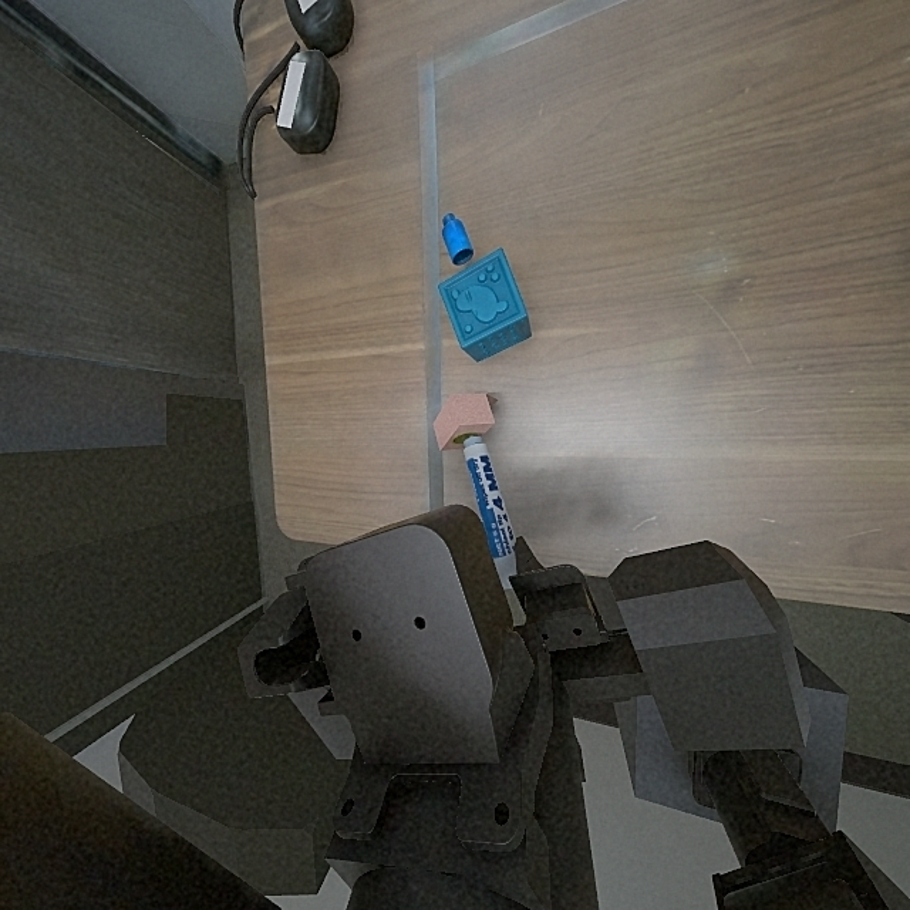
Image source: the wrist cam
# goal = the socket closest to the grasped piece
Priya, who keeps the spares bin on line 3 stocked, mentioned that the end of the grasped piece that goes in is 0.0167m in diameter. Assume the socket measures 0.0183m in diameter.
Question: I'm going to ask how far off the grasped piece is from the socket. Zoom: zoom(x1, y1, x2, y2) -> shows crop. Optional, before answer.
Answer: zoom(380, 370, 530, 520)
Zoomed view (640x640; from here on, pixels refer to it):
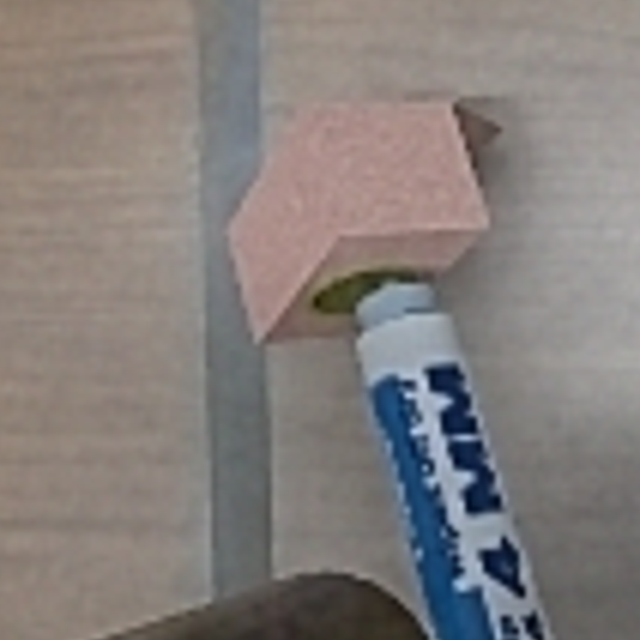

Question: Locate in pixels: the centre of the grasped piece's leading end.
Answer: (388, 280)

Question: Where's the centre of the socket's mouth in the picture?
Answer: (361, 292)

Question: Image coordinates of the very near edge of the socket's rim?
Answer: (355, 274)

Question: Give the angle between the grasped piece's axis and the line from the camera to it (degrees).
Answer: 69

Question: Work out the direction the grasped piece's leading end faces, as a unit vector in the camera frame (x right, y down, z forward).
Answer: [-0.25, -0.92, 0.31]

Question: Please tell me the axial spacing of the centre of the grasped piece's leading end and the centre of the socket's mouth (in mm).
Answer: 4.3

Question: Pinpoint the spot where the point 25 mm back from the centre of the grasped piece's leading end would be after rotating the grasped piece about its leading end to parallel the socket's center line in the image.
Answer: (428, 416)

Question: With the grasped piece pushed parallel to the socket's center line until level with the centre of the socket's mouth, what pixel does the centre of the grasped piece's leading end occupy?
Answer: (382, 258)

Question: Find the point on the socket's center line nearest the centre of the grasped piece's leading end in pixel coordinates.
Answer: (367, 313)

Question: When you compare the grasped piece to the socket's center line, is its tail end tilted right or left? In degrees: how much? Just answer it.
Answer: 0°

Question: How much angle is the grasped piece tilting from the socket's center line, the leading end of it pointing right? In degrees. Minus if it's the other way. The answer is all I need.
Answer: 0

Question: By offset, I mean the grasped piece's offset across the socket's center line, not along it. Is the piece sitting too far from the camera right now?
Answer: No
